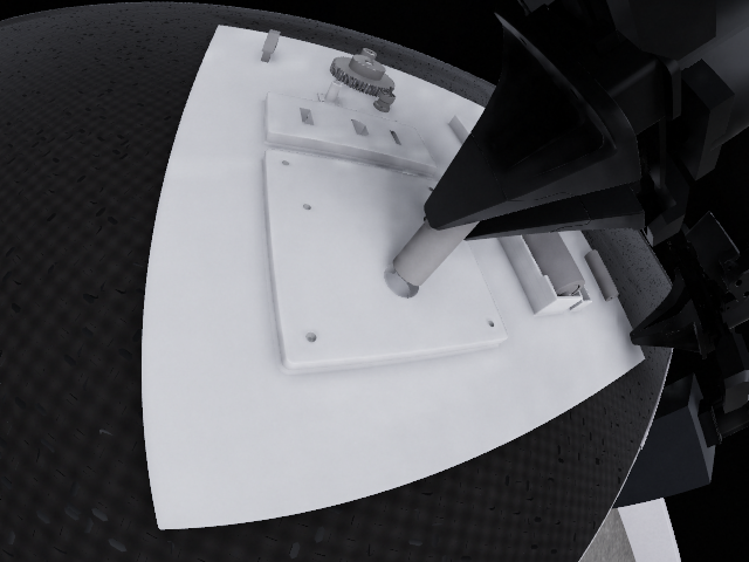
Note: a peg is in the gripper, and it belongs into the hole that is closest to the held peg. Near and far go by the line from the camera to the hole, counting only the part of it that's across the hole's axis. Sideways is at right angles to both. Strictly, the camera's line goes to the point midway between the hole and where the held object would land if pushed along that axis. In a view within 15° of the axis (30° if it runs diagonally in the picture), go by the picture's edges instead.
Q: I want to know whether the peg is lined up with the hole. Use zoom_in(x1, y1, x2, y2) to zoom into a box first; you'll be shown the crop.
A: zoom_in(360, 190, 480, 310)
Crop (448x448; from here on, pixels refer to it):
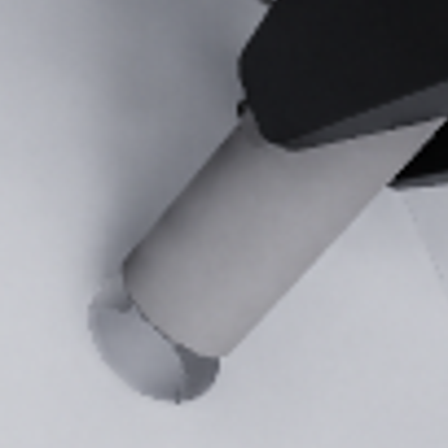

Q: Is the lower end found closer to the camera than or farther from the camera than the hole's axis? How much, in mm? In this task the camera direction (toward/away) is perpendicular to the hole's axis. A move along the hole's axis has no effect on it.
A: 0 mm

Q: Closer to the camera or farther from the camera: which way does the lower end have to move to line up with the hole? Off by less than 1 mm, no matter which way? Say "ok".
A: ok

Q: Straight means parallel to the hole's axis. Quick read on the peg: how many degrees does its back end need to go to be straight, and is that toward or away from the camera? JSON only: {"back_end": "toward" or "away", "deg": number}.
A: {"back_end": "toward", "deg": 17}

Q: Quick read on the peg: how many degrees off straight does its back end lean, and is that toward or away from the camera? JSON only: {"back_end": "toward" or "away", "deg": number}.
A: {"back_end": "away", "deg": 17}

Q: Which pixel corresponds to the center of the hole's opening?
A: (156, 336)

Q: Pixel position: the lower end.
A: (176, 307)

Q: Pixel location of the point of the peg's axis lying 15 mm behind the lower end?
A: (259, 213)

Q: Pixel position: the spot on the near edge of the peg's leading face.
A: (154, 330)

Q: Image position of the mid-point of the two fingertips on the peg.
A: (307, 135)

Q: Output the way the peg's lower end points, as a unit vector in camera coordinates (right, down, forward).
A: [-0.55, 0.67, 0.50]

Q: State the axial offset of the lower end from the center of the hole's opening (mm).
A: 5

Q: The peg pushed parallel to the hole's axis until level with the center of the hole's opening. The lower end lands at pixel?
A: (153, 332)
